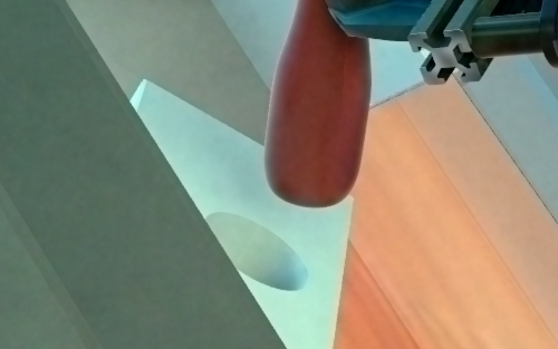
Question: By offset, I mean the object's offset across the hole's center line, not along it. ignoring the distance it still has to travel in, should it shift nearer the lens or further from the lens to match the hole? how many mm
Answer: nearer the lens, 8 mm
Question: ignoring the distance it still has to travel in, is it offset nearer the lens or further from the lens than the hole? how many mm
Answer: further from the lens, 8 mm
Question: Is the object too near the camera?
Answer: No
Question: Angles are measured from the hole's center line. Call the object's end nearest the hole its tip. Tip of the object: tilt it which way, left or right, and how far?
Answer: 22° to the left
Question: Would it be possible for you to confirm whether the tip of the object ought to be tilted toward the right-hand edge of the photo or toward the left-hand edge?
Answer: It ought to be tilted toward the left-hand edge.
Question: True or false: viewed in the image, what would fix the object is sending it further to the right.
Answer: False
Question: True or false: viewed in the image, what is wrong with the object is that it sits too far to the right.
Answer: True
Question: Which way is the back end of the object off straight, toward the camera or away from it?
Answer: Toward the camera, by 8°.
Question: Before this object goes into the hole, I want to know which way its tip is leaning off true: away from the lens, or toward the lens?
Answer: Away from the lens
